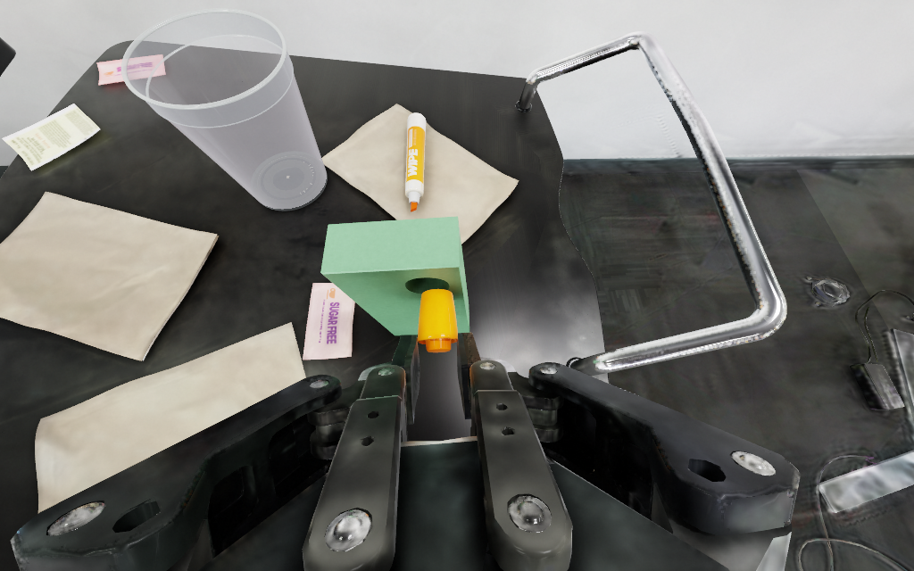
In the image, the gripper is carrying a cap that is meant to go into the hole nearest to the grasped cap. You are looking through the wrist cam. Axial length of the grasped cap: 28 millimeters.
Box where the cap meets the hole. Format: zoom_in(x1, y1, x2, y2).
zoom_in(380, 270, 480, 370)
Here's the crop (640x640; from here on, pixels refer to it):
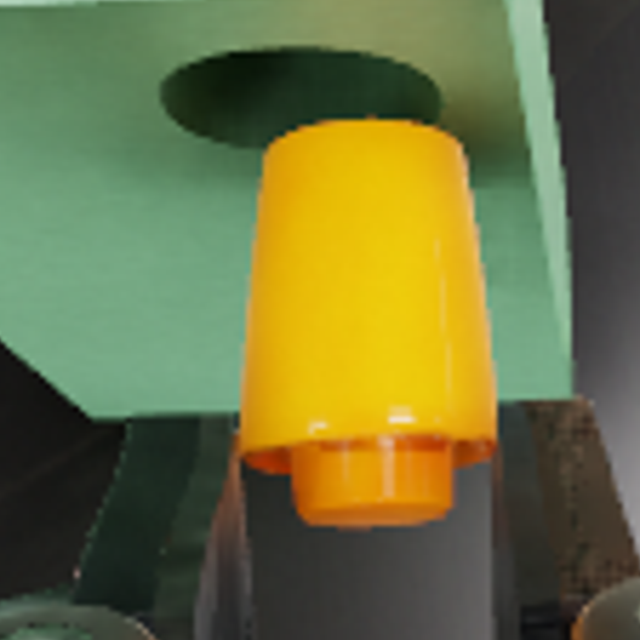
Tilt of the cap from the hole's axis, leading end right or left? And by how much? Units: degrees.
1 degree left
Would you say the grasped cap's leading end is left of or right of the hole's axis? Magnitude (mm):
4.6 mm right
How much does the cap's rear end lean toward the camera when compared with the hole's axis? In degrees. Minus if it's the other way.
-1
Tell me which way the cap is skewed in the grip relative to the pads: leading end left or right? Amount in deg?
1 degree right
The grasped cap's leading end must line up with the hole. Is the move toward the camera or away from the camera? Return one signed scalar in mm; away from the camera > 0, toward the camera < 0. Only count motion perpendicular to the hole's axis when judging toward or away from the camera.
-3.9
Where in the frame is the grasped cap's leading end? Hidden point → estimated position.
(364, 150)
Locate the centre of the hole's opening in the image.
(302, 103)
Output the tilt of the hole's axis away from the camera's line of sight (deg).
68
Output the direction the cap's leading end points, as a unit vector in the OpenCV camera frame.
[-0.04, -0.93, 0.36]
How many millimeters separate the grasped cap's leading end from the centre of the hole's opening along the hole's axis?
2.2 mm
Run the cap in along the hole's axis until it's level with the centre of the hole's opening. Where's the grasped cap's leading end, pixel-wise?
(364, 122)
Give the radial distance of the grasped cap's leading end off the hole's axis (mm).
6.0
